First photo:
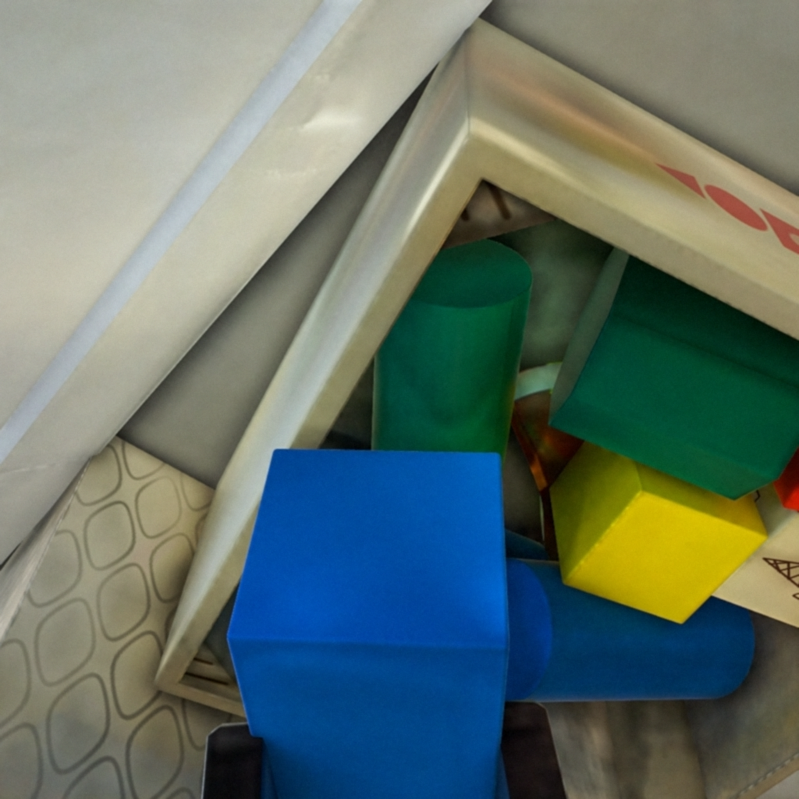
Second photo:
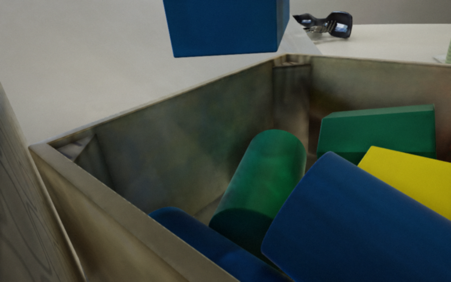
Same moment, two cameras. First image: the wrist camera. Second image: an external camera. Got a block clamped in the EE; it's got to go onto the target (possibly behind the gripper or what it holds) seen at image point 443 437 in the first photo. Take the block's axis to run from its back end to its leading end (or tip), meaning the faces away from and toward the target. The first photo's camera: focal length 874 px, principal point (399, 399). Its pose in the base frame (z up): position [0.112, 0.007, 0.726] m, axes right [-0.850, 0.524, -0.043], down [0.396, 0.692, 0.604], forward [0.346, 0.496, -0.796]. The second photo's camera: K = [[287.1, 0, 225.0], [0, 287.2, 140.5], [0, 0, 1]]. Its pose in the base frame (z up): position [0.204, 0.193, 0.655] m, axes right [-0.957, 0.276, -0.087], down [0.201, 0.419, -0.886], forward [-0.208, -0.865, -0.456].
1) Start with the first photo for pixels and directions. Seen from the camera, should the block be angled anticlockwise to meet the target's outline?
No
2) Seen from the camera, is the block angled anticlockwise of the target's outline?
Yes
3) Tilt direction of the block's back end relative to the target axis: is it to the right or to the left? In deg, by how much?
left, 1°
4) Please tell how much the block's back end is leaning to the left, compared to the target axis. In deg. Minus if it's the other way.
1
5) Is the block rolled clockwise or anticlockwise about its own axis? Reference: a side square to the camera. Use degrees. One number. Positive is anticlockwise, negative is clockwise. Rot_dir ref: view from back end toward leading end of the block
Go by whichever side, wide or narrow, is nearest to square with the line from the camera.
5
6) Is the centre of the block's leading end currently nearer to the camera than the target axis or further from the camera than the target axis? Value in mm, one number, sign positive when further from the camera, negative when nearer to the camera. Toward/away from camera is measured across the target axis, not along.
-7.8
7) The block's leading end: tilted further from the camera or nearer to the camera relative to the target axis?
nearer
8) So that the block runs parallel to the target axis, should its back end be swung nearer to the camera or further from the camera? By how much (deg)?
nearer, 2°
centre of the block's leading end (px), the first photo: (393, 595)
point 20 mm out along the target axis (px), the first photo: (442, 509)
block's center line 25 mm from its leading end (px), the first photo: (380, 754)
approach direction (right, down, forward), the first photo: [0.04, -0.60, 0.80]
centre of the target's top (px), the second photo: (264, 160)
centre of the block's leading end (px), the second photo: (243, 35)
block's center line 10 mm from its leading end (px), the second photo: (240, 4)
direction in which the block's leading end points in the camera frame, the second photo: [0.11, 0.87, 0.48]
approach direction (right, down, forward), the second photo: [0.09, 0.89, 0.46]
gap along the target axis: 46.4 mm
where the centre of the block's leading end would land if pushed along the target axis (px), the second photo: (249, 149)
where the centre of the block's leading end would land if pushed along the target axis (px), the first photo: (404, 404)
